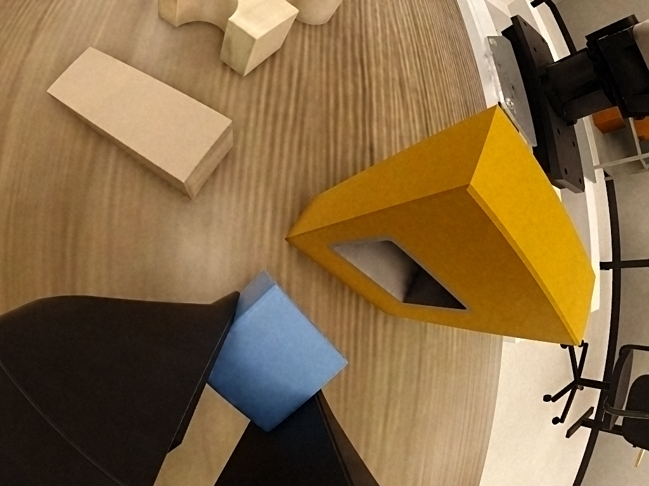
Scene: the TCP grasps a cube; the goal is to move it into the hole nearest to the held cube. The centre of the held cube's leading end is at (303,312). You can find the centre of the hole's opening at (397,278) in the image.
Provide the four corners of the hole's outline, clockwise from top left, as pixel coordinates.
(330,247), (390,239), (469,310), (401,302)
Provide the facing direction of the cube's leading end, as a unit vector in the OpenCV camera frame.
[0.74, -0.65, 0.19]
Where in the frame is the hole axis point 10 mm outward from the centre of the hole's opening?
(382,306)
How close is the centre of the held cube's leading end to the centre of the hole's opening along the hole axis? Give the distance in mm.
23.9 mm
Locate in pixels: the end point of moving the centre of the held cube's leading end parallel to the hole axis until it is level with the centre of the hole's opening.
(344,245)
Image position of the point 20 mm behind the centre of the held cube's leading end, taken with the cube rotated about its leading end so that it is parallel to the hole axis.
(266,370)
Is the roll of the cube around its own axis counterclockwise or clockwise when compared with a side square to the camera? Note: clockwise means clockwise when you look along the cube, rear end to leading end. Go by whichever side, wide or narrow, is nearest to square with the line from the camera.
Clockwise
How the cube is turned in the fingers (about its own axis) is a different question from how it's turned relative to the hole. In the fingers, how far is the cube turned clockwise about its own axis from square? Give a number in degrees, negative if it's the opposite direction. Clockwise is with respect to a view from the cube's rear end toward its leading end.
1.0
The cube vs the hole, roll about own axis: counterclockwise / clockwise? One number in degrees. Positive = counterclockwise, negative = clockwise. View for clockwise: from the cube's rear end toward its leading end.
1.5
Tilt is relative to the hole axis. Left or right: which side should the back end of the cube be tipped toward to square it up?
Right
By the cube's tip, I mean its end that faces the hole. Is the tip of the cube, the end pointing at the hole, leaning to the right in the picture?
Yes
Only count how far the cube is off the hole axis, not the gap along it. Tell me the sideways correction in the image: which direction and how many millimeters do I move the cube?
Right, 19.2 mm
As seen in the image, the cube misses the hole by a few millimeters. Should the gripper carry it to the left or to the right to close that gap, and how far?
To the right, 19.2 mm
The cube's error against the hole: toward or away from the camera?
Toward
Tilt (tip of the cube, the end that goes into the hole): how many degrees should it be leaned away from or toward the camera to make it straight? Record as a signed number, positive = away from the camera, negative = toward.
2.8°
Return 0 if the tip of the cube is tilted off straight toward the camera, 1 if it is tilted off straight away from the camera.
0
